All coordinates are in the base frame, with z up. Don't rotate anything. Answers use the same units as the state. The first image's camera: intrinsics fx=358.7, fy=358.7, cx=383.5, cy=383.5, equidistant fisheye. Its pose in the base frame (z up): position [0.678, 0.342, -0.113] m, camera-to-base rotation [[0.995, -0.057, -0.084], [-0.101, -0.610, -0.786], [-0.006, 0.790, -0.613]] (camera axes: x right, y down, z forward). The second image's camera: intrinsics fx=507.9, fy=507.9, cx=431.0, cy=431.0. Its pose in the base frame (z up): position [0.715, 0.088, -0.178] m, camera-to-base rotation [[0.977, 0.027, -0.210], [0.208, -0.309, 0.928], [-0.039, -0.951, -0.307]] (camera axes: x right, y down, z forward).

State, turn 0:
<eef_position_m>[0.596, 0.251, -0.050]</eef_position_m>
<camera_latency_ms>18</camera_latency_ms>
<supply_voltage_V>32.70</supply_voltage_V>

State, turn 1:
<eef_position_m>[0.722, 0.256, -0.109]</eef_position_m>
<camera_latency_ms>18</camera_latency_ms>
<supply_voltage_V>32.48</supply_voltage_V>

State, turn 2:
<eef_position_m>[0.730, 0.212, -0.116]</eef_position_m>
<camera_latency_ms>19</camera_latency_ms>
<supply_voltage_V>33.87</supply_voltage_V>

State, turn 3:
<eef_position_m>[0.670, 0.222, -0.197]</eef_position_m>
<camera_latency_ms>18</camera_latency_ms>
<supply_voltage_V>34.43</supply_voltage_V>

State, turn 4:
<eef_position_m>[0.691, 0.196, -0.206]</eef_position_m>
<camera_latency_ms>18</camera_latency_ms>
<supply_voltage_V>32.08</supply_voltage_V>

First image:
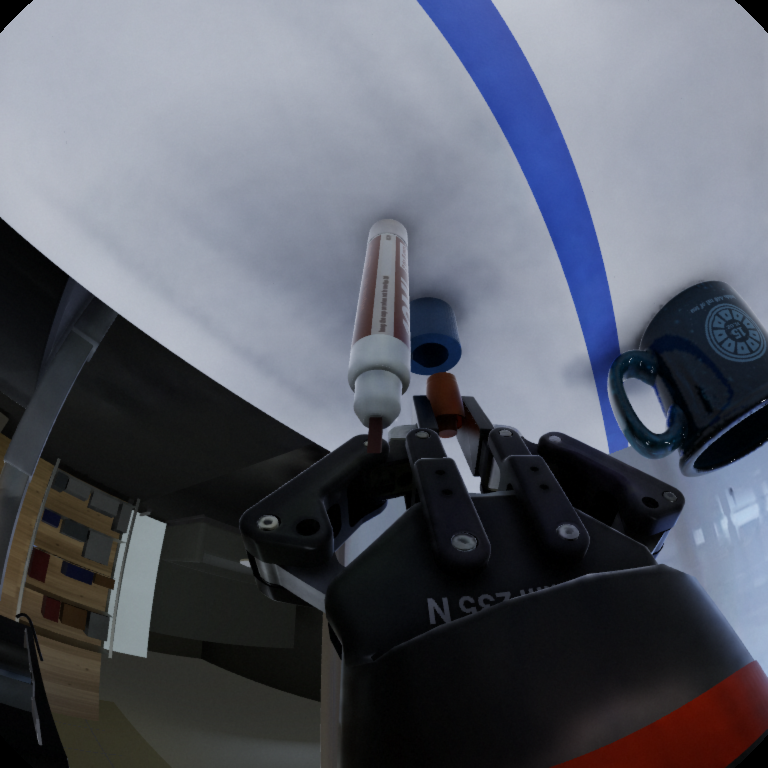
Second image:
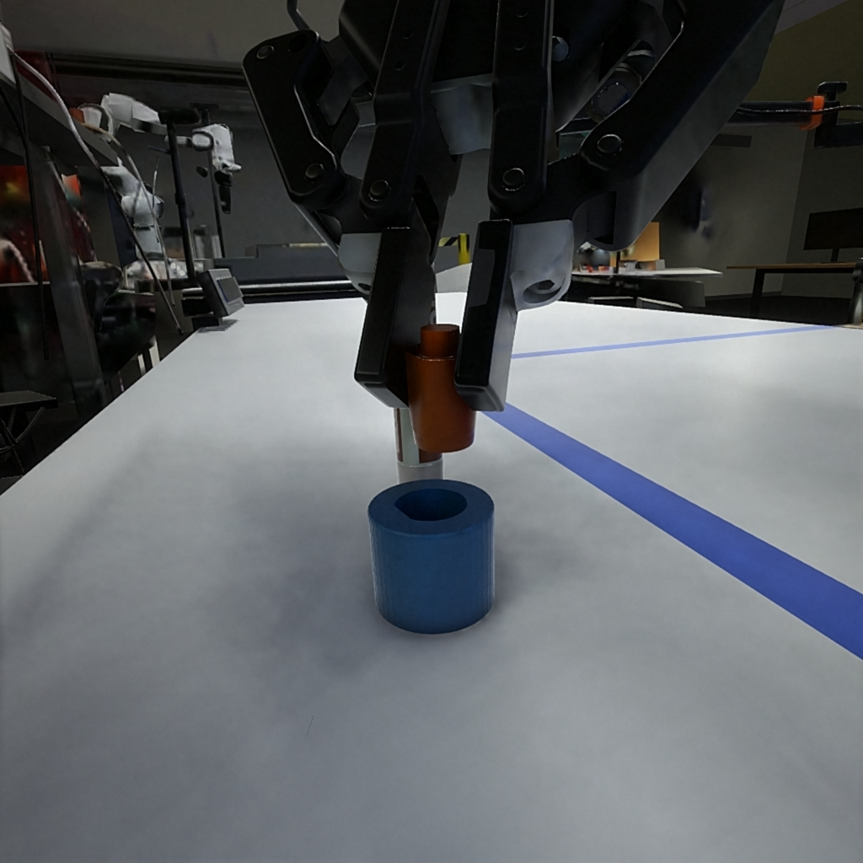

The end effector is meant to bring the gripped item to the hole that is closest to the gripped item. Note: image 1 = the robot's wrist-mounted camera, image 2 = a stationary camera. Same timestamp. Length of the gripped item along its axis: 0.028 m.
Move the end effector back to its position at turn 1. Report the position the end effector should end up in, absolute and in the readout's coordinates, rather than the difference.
[0.722, 0.256, -0.109]
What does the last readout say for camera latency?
18 ms
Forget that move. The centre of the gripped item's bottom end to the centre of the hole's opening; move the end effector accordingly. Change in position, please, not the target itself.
[-0.004, -0.001, -0.017]
